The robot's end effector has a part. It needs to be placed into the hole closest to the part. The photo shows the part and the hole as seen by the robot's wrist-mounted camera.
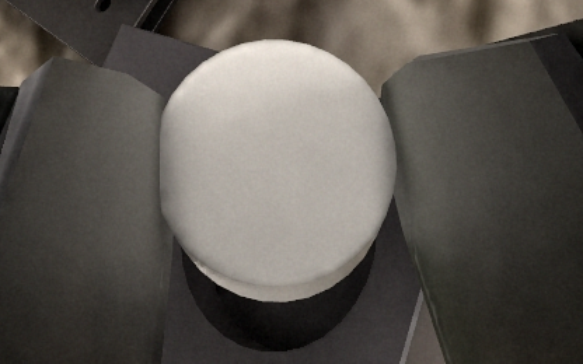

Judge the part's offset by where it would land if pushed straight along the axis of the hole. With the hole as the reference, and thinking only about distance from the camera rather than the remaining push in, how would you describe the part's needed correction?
Further from the camera
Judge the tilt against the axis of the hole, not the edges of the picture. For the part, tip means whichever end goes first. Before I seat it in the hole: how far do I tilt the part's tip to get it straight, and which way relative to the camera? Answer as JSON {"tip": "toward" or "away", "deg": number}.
{"tip": "toward", "deg": 22}
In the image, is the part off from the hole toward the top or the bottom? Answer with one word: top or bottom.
top
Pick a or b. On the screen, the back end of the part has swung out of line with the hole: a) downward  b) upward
b
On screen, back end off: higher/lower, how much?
Higher, 11°
